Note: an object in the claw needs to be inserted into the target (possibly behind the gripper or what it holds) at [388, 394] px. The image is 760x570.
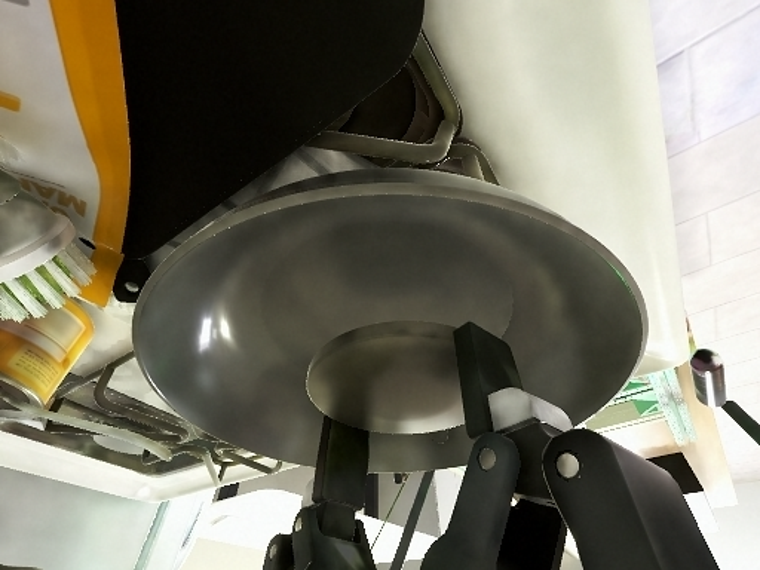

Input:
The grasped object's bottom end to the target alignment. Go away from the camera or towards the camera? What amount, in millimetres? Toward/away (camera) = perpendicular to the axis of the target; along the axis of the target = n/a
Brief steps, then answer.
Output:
Leading end at [403, 379], target at [388, 394]
Gap along the axis ≈ 2.6 mm
Pushed straight in, it lands at [403, 374]
Its miss has a component of 20.1 px towards the camera
Scale that way ≈ 1.2 px/mm
Offset = 20.1 / 1.2 = 16.8 mm
Answer: away, 16.8 mm
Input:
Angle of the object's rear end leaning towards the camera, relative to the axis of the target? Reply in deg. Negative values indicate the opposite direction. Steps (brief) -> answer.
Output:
Leading end at [403, 379]
10 mm back along its center line: [404, 402]
If it were straight, that would be at [404, 402]
The difference has a component of 0.0 px away from the camera
At about 1.23 px/mm, that's 0.0 / 1.23 = 0.0 mm
Its rear end leans asin(0.0 / 10) = 0° that way
Answer: 0
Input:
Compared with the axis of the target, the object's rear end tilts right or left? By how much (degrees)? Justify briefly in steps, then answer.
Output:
Leading end at [403, 379]
10 mm back along its center line: [404, 402]
If it were straight, that would be at [404, 402]
The difference has a component of 0.0 px left
At about 2.58 px/mm, that's 0.0 / 2.58 = 0.0 mm
Its rear end leans asin(0.0 / 10) = 0° that way
Answer: 0 deg
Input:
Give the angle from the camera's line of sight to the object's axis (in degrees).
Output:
60 deg
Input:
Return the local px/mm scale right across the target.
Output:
2.2
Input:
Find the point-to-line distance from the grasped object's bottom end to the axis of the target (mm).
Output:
18.1 mm
